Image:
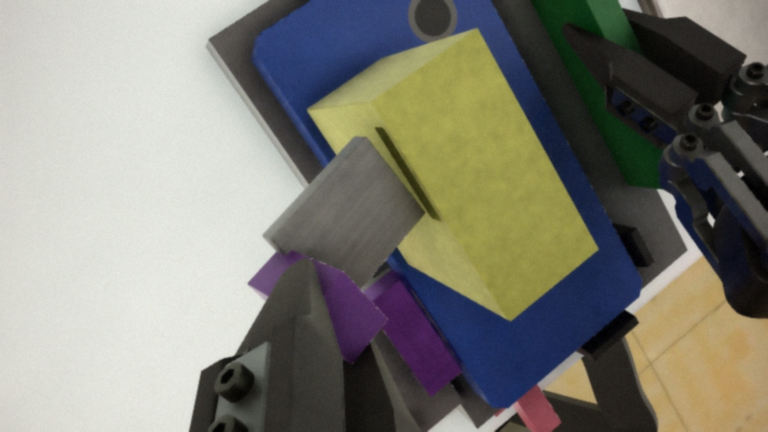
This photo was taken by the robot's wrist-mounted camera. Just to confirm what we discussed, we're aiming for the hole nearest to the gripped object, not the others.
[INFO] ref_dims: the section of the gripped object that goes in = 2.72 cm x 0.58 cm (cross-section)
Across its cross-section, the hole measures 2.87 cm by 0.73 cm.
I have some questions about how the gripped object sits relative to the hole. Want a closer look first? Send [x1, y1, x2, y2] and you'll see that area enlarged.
[250, 90, 470, 310]
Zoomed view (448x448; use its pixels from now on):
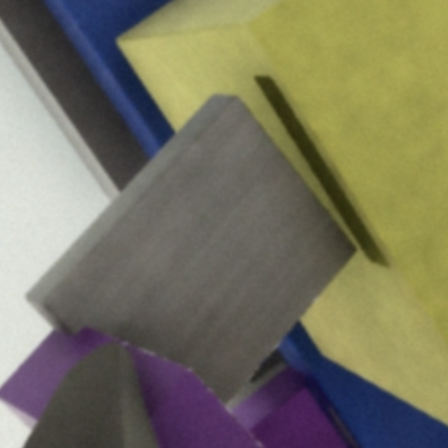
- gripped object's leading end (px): (289, 172)
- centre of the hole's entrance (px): (322, 172)
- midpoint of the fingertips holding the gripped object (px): (147, 398)
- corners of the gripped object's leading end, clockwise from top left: (213, 90), (238, 91), (361, 250), (334, 244)
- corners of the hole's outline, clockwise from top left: (252, 75), (271, 75), (392, 269), (369, 261)
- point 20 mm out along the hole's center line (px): (193, 267)
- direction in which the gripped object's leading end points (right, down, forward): [0.63, -0.72, 0.29]
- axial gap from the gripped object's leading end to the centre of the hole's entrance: 3.4 mm
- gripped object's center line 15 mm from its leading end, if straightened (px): (191, 242)
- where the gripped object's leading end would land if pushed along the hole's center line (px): (310, 156)
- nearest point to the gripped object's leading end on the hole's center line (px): (300, 188)
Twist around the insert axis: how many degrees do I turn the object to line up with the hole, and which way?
9.7°, counterclockwise
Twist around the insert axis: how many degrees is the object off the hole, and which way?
9.7°, clockwise
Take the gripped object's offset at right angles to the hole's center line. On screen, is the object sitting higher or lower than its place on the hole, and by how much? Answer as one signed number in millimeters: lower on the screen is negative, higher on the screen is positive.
+2.5 mm
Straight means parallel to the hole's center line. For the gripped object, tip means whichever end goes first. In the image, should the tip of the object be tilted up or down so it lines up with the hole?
down
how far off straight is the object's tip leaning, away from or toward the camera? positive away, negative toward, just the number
+7.1°
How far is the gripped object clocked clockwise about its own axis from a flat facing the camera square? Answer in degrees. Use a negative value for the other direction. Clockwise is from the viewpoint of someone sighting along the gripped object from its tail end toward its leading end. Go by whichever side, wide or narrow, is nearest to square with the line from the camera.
+27.7
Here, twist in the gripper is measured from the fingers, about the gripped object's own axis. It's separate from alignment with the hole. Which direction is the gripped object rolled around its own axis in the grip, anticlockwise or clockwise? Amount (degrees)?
anticlockwise, 0.6 degrees
